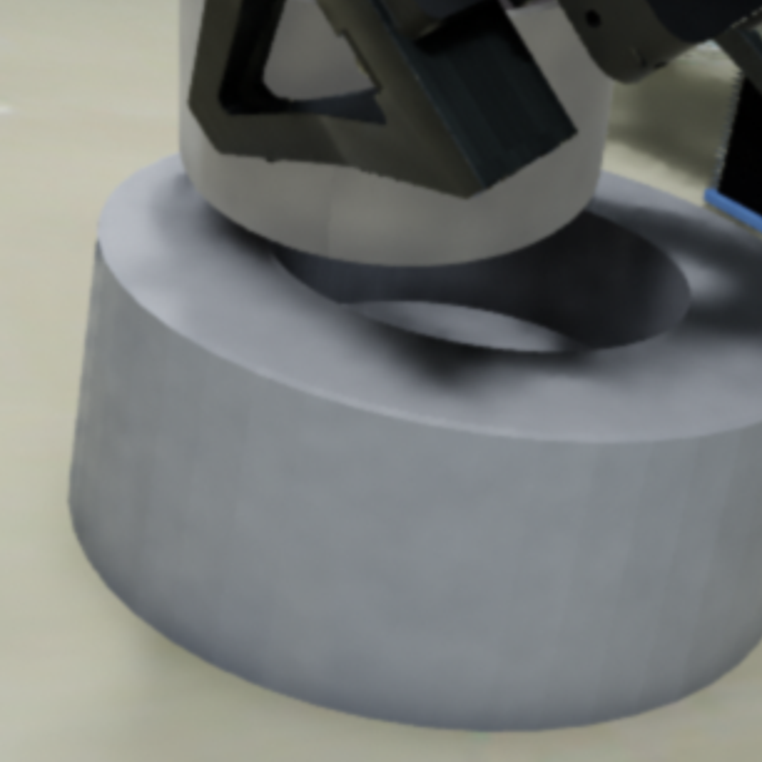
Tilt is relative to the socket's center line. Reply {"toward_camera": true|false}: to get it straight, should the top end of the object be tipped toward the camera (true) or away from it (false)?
{"toward_camera": false}

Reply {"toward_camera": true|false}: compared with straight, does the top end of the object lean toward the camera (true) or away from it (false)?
{"toward_camera": true}

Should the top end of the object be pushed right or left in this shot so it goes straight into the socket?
Right.

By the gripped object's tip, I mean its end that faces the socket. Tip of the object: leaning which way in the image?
Right

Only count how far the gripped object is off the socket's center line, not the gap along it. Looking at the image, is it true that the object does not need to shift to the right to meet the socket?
No

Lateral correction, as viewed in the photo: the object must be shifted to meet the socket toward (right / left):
Right

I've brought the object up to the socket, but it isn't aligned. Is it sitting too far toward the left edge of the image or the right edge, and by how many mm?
The left edge, 20 mm

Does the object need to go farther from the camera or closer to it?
Closer to the camera, by 12 mm.

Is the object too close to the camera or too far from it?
Too far
